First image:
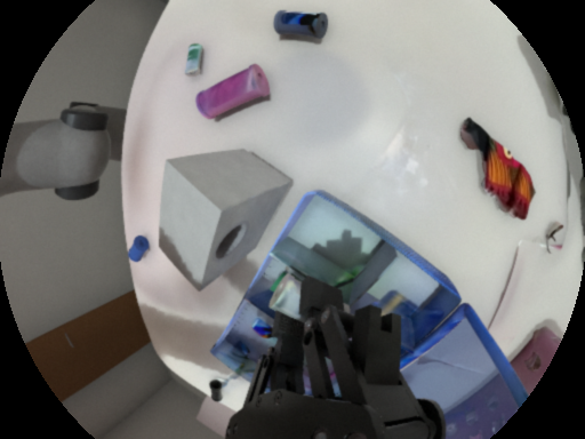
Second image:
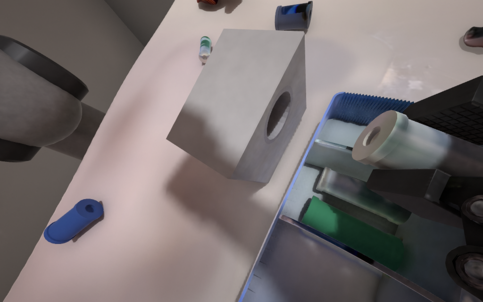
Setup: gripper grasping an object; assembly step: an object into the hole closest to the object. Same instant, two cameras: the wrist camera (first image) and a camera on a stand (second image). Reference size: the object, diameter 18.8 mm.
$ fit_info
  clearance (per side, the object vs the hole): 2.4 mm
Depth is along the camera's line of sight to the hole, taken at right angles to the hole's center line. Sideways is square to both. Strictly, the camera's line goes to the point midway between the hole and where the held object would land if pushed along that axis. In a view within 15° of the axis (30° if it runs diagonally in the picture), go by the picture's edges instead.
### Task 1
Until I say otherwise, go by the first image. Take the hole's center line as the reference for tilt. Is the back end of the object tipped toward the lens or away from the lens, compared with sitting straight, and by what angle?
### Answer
Away from the lens, 11°
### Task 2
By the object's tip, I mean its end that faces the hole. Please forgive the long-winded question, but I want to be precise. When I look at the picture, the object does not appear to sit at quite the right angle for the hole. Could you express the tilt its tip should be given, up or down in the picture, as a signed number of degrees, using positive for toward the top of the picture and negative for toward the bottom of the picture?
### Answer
+9°
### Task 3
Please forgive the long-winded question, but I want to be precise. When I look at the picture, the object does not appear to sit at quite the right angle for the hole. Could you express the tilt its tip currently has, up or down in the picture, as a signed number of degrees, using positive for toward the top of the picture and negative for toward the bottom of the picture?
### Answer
-9°
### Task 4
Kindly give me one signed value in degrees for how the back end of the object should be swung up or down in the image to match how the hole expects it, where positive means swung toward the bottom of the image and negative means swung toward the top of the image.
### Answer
+9°
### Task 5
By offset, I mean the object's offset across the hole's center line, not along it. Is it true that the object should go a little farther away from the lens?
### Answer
Yes
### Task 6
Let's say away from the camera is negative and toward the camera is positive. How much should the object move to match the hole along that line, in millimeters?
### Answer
-4.9 mm
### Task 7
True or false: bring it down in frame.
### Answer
False
